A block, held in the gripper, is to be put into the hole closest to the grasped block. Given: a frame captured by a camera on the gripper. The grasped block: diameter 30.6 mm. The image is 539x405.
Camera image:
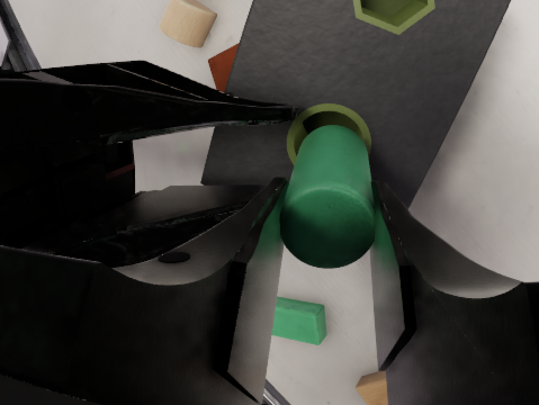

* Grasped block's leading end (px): [333, 157]
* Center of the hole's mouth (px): [328, 144]
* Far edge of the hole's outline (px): [326, 176]
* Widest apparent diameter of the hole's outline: 70 px
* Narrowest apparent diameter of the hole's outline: 65 px
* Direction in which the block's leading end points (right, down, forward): [0.00, -0.38, 0.92]
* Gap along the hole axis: 5.4 mm
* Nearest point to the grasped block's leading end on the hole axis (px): [328, 149]
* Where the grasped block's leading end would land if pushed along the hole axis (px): [333, 152]
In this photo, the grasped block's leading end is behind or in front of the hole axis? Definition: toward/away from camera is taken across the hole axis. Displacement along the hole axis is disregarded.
Behind
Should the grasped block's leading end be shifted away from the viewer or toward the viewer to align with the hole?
Toward
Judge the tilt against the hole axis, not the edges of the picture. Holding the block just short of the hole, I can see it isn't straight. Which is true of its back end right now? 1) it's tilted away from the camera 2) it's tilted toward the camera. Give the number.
2
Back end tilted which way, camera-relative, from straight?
Toward the camera.
